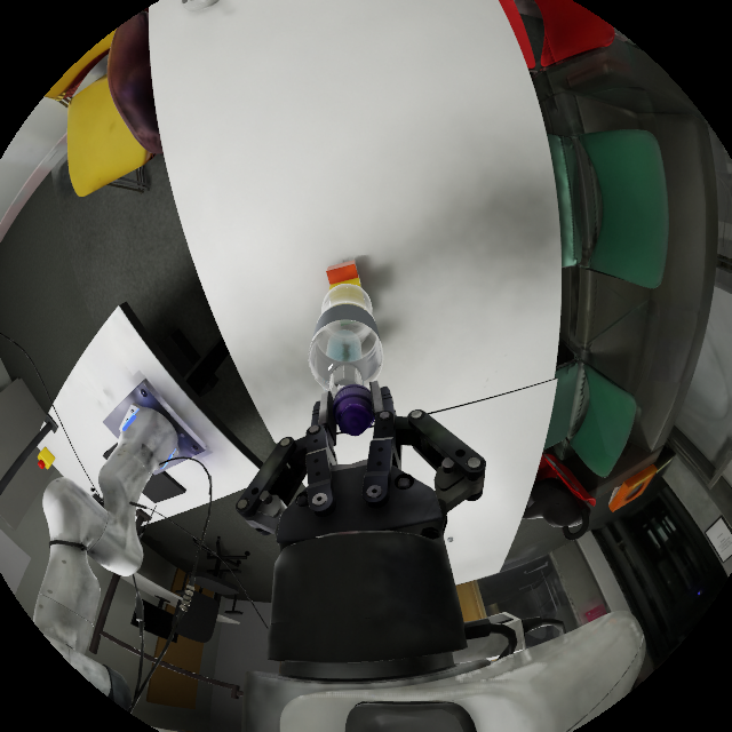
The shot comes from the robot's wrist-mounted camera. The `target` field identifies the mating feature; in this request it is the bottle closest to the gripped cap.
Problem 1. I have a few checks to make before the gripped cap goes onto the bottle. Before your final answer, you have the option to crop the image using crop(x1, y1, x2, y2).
crop(300, 340, 420, 460)
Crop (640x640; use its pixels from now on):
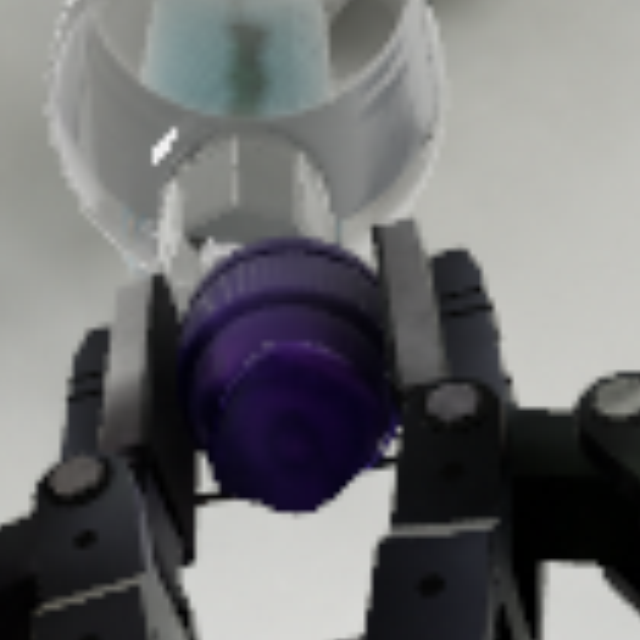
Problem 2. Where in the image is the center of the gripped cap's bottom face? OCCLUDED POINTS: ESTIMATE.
(294, 340)
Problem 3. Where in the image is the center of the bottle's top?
(246, 279)
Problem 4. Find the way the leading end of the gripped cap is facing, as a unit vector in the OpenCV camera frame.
[-0.01, -0.32, 0.95]
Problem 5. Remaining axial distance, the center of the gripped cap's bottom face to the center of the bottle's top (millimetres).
13 mm
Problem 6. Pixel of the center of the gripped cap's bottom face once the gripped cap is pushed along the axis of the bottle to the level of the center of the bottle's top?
(292, 287)
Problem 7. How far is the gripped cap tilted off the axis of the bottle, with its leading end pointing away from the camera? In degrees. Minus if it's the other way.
10
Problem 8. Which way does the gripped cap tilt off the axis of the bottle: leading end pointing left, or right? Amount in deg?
right, 2 degrees
